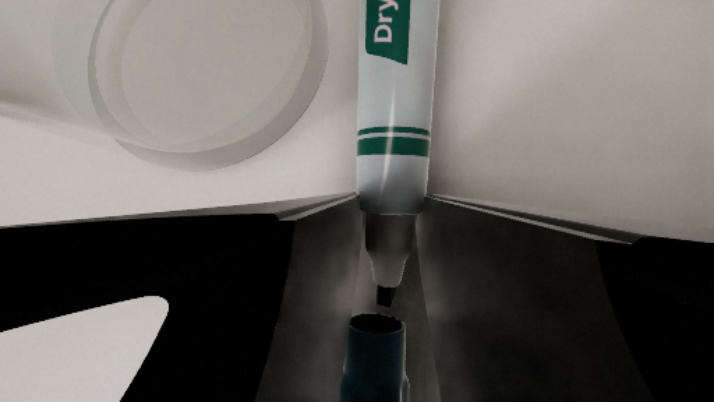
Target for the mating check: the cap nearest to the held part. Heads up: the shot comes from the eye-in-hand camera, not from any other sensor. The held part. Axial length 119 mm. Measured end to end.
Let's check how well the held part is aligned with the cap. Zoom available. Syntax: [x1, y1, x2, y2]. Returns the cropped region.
[260, 180, 450, 370]
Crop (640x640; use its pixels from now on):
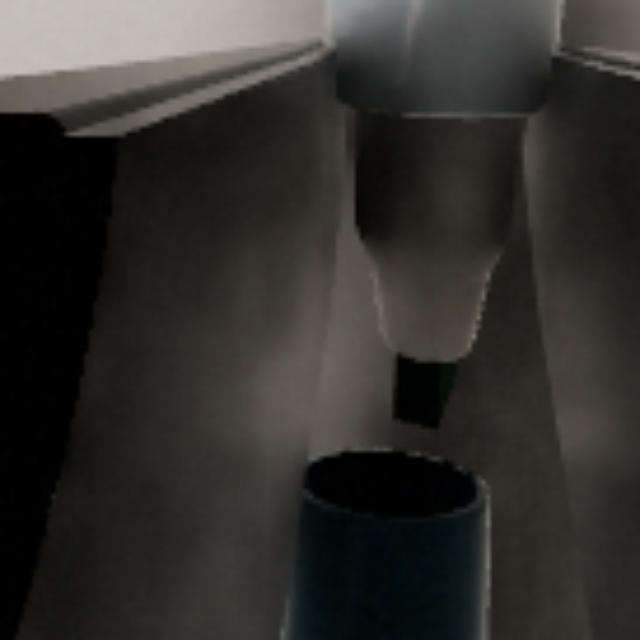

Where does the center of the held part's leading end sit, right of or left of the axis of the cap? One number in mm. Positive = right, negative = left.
2.2

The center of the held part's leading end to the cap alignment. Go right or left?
Left

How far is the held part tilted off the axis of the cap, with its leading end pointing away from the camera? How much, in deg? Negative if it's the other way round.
11

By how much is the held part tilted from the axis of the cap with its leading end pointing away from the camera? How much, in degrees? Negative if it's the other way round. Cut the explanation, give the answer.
11

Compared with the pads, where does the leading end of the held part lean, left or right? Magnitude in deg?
Left, 1 deg

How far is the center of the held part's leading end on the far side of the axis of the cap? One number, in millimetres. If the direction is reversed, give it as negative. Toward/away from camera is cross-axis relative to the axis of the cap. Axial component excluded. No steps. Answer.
3.5

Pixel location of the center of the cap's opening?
(388, 481)

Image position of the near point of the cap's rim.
(385, 517)

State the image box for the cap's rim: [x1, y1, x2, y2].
[299, 451, 478, 517]

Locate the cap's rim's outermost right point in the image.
(479, 489)

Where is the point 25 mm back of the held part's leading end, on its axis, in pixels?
(435, 77)

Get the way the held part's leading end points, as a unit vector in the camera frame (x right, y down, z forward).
[-0.03, 1.00, 0.09]

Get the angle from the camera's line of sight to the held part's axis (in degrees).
63 deg

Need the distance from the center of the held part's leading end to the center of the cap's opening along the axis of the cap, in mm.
3.6 mm

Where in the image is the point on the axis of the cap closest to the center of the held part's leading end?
(390, 427)

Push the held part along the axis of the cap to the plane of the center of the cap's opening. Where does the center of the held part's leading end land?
(419, 466)
